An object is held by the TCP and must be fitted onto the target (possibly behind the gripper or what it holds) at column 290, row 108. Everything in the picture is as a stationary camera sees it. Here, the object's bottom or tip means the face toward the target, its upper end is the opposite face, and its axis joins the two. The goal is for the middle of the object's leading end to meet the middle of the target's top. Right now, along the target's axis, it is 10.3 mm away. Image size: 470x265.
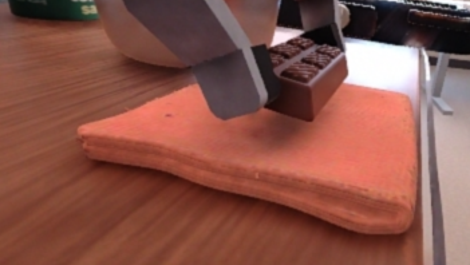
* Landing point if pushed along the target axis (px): (293, 105)
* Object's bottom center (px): (295, 82)
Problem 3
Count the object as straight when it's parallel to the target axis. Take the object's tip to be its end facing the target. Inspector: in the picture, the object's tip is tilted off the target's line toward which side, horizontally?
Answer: Left
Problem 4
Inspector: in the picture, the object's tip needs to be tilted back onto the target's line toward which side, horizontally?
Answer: Right
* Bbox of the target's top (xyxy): [67, 63, 417, 207]
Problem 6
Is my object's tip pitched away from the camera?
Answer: Yes.
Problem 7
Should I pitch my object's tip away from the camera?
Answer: No.
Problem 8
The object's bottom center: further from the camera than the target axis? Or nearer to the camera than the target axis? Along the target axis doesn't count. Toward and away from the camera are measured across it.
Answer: Further
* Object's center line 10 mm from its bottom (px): (299, 59)
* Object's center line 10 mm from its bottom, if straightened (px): (296, 58)
